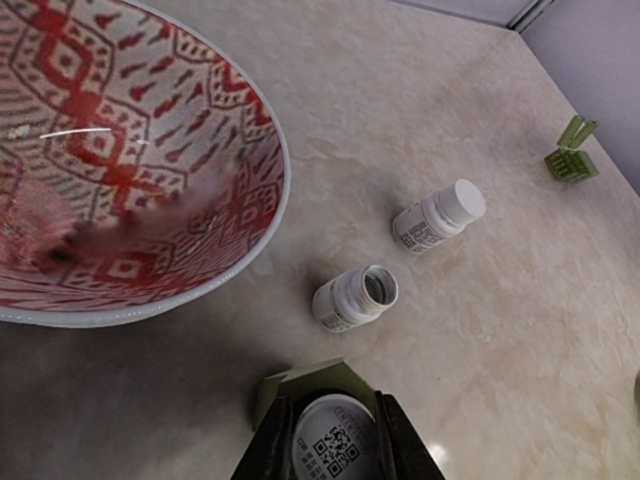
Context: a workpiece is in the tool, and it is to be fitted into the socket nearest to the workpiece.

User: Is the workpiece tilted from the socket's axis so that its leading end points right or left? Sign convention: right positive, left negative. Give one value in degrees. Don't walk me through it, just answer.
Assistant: 1
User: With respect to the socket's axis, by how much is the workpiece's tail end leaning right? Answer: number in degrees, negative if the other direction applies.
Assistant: -1
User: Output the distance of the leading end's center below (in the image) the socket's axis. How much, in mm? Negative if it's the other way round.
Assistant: 0.2
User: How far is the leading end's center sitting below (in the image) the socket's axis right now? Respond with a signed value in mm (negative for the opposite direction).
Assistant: 0.2
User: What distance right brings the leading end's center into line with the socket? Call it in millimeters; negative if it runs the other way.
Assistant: -2.3
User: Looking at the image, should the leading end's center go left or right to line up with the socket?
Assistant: left
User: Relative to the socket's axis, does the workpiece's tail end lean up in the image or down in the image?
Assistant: up
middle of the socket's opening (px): (329, 437)
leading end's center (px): (336, 441)
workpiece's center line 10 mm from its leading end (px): (336, 448)
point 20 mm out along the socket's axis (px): (328, 460)
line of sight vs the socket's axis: 14°
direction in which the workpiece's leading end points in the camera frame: [0.06, 0.37, 0.93]
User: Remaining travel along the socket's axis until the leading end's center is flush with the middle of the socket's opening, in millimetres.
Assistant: Unclear from nearly end-on: probably 0 to 8 mm. A look from the side would settle it.
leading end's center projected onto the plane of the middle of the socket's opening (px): (336, 438)
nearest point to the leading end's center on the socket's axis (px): (329, 440)
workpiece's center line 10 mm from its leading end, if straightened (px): (337, 452)
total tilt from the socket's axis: 6°
